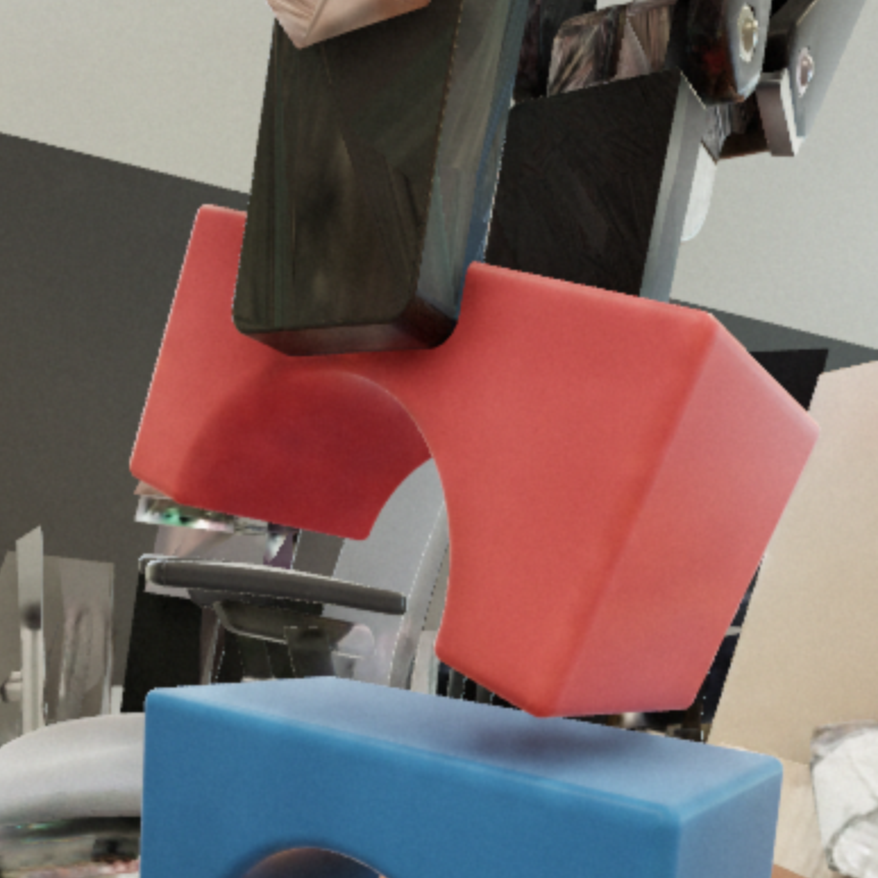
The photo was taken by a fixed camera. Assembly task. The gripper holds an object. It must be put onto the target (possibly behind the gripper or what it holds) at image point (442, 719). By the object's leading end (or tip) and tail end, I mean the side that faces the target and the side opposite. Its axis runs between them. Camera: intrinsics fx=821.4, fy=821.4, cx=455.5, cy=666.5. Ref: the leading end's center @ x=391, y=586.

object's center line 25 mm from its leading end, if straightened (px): x=407, y=342
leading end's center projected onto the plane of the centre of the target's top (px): x=383, y=706
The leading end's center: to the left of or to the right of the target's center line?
left
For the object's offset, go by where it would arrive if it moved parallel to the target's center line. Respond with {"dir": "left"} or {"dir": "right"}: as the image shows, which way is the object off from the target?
{"dir": "left"}
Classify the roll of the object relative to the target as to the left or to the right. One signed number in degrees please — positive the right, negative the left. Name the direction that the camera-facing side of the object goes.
-2
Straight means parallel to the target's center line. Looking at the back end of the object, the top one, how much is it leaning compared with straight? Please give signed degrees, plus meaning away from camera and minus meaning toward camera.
-9°
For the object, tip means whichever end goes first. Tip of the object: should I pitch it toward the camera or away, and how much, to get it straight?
Toward, 9°
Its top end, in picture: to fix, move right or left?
left
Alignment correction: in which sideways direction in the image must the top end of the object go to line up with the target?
Left
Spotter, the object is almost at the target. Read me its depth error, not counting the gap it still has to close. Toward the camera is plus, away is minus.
-6 mm
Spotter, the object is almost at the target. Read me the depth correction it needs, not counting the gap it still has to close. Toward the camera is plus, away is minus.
+6 mm
